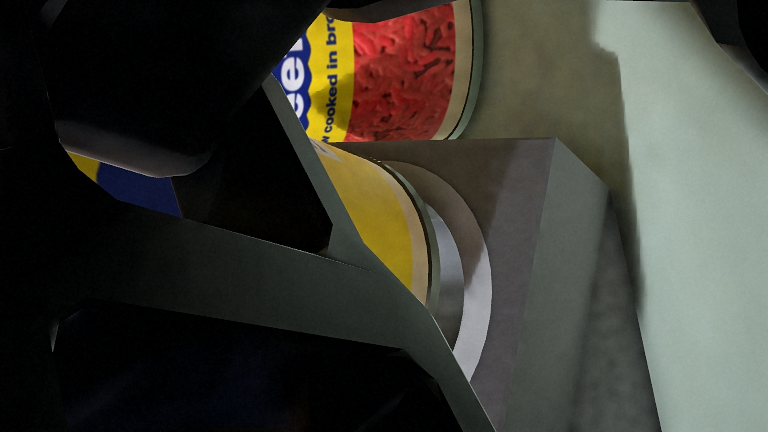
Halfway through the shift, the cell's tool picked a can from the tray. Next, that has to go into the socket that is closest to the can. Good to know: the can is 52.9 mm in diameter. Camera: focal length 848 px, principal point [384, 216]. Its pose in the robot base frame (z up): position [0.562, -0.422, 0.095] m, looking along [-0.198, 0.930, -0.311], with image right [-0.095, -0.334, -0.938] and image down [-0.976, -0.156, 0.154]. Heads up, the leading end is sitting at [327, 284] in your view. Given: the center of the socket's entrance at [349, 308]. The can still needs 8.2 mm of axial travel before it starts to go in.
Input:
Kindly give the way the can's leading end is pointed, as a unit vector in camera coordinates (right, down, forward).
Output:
[0.59, 0.19, 0.79]

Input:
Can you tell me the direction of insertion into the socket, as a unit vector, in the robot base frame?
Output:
[-0.51, 0.48, -0.71]

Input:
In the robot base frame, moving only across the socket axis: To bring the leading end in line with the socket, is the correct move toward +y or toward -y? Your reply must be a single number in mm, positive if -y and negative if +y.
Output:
1.1

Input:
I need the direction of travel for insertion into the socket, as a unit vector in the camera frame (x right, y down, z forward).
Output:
[0.56, 0.32, 0.77]

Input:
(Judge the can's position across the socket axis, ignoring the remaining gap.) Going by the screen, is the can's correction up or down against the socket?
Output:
The correction is down on the screen.

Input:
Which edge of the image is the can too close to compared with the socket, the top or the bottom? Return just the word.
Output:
top

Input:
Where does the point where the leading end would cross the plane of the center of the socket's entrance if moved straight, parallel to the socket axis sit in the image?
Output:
[351, 294]

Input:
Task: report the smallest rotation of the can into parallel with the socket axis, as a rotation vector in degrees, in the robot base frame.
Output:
[0, 6, 4]

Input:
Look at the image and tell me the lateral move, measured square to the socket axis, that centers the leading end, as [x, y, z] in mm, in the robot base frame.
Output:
[-2.6, -1.1, 1.1]

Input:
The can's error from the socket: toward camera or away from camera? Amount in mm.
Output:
Away from camera, 0.9 mm.

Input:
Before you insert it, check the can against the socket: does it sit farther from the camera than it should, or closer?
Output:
Farther

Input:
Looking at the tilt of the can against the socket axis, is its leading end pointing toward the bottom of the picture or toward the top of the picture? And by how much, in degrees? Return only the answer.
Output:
7° up

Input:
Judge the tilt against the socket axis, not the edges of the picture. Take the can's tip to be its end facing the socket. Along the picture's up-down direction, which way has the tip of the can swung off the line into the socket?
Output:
Upward
